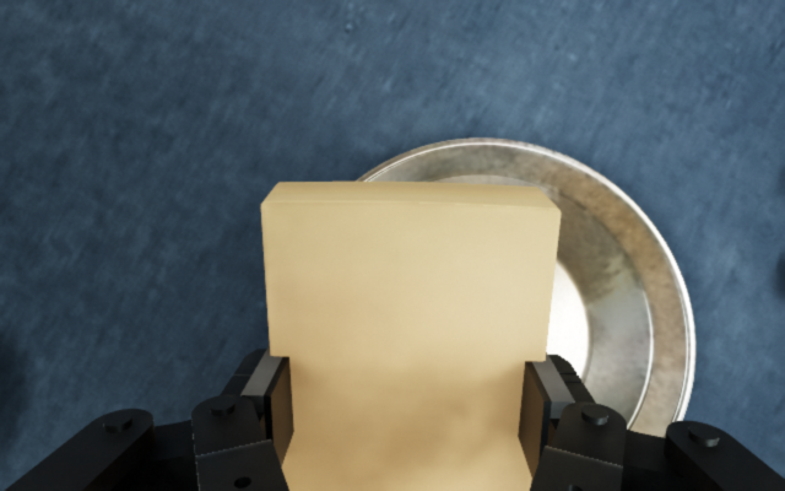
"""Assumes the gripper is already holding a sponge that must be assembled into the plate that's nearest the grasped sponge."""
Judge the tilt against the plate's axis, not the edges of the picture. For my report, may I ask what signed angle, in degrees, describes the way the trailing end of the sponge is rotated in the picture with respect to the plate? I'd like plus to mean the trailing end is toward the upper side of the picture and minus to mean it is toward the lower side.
-19.0°

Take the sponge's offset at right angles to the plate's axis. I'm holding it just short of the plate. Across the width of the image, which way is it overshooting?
To the left.

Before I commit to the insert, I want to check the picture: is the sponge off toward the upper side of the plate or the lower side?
It's off toward the upper side in the picture.
